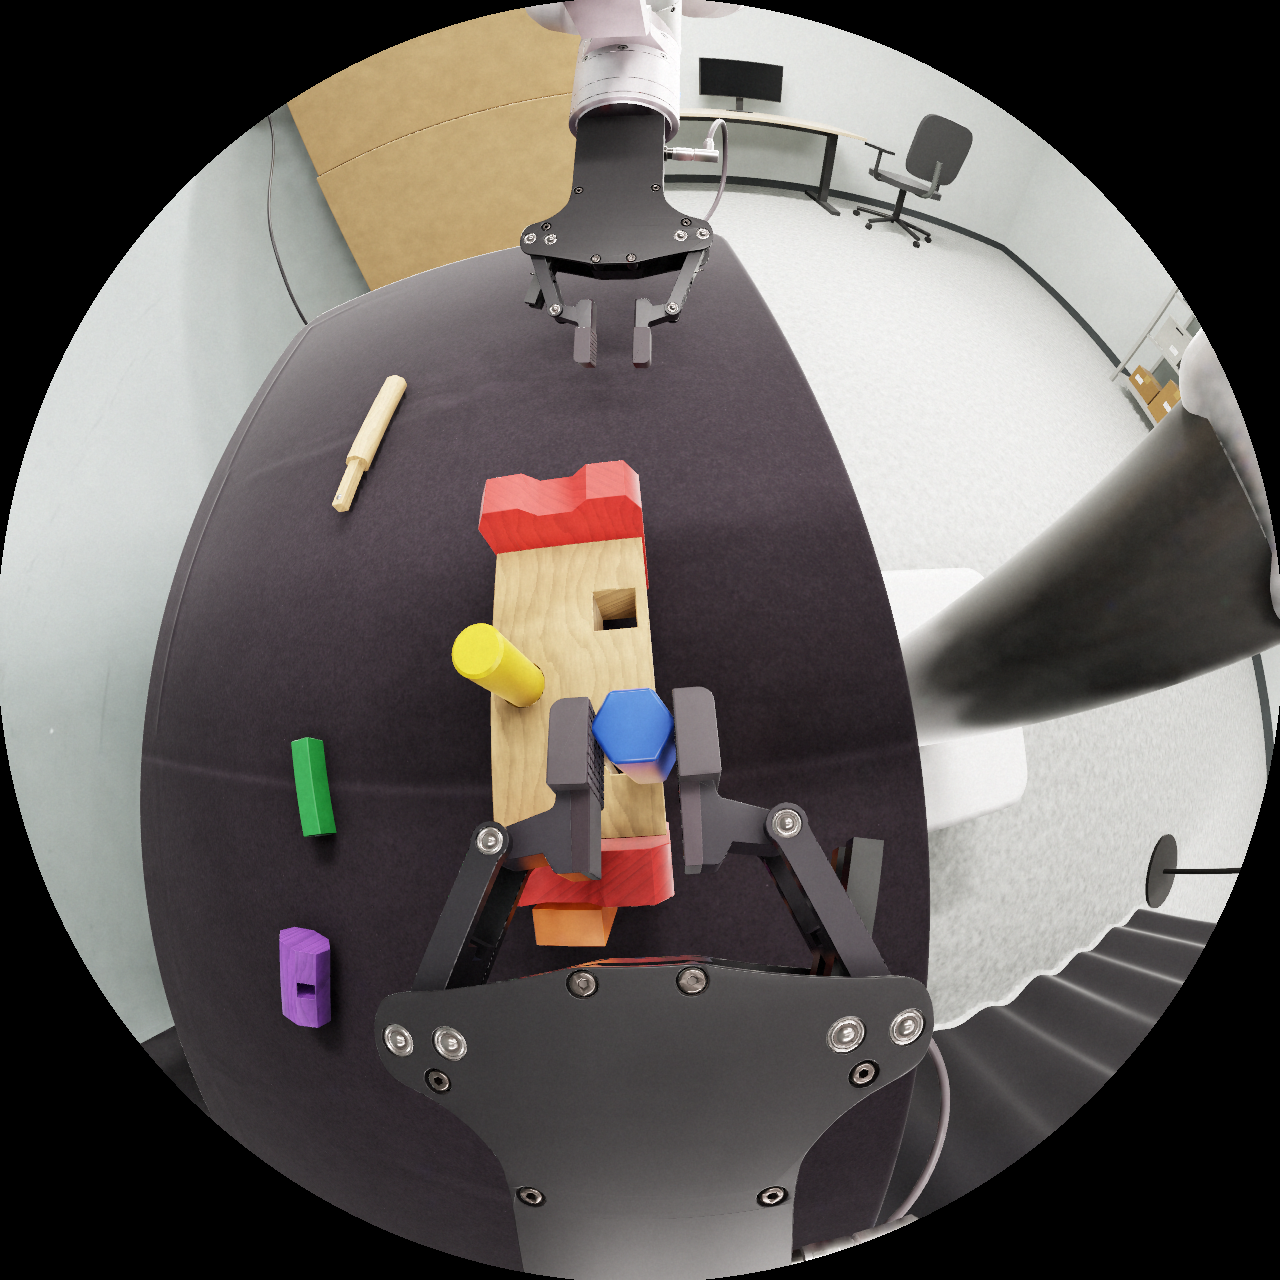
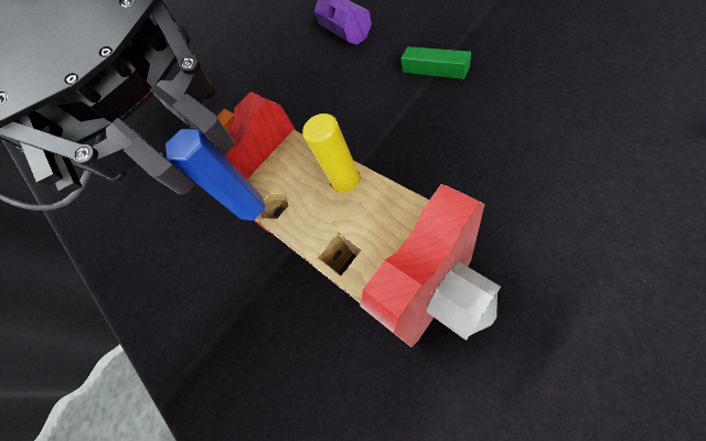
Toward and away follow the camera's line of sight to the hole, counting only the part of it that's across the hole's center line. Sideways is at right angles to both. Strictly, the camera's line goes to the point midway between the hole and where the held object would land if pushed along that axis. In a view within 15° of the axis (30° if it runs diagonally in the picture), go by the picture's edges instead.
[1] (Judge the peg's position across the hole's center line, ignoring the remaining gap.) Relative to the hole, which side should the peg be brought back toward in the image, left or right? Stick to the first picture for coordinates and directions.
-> Left

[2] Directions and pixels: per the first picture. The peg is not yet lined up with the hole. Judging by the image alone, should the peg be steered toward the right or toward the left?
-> Toward the left

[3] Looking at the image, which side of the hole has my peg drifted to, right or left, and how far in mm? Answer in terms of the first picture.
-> Right, 8.6 mm

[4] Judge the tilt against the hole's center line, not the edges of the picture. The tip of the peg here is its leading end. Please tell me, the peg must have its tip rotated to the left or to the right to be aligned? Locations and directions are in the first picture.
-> To the left.

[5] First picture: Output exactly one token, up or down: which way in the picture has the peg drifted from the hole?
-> down

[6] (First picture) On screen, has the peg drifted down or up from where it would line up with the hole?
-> Down

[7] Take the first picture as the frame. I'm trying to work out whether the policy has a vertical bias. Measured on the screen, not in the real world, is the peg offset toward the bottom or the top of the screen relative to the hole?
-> Bottom

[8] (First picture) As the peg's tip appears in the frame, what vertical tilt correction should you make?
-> Tip tilted up

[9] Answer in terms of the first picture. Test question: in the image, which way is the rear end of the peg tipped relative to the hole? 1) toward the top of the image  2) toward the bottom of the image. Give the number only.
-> 1
